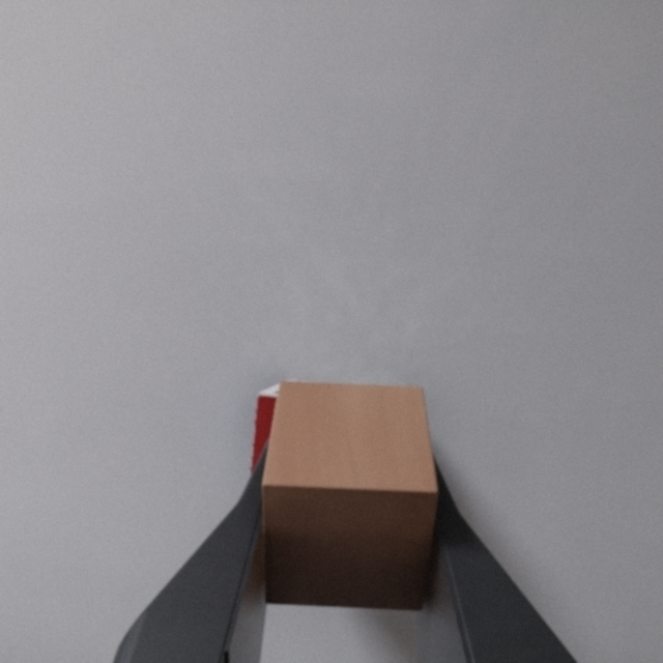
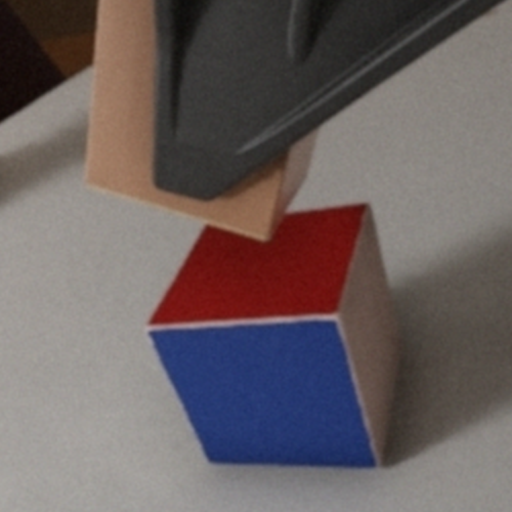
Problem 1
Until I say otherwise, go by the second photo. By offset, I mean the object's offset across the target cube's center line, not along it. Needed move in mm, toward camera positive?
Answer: 16.1 mm
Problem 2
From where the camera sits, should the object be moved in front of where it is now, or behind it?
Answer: in front
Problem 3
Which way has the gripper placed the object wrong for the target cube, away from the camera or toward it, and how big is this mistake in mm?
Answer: Away from the camera, 16.1 mm.
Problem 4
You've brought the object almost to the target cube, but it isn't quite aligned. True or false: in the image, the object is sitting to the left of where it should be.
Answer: True
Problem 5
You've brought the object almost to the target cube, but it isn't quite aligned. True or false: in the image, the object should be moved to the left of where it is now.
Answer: False
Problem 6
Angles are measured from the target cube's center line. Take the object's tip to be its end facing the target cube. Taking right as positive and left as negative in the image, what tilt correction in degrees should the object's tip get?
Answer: 28°
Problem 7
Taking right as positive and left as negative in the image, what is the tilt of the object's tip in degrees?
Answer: -28°
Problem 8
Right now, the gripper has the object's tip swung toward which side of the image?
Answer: Left
